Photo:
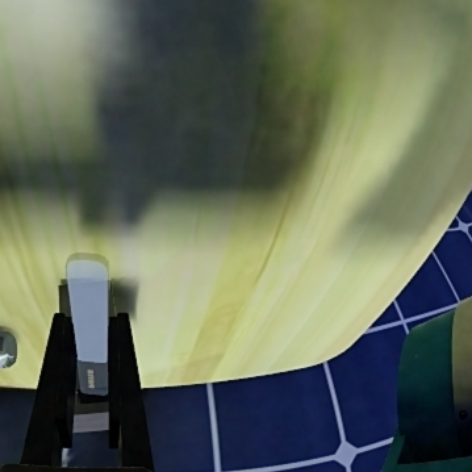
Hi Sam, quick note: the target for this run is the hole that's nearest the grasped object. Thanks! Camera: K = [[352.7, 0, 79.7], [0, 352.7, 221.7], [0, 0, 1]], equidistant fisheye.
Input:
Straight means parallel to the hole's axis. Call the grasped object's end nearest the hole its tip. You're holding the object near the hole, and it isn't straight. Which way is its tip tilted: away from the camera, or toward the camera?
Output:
toward
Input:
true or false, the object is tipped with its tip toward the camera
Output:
true
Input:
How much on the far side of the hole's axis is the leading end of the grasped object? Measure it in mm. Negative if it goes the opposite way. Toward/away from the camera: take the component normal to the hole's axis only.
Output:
+0.2
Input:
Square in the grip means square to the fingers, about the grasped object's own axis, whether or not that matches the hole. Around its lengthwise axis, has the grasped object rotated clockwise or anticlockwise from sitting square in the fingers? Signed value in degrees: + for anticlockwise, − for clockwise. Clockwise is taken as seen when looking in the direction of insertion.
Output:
-7
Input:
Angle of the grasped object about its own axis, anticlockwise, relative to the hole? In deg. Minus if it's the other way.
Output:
-12
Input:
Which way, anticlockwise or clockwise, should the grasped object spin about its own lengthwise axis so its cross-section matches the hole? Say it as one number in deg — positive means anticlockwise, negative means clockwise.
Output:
+12
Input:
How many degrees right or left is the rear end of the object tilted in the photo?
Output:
2° right.
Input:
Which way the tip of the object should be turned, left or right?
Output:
It should be turned to the right.
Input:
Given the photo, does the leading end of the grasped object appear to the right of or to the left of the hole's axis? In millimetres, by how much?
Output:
0.2 mm left
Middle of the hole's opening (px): (95, 395)
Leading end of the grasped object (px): (94, 392)
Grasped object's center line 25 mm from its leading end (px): (93, 367)
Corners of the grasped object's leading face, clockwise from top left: (82, 388), (108, 390), (107, 395), (81, 393)
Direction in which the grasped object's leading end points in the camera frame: [0.05, 0.79, 0.61]
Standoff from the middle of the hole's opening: 5.1 mm
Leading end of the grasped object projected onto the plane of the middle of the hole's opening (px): (94, 395)
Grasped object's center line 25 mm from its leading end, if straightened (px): (92, 374)
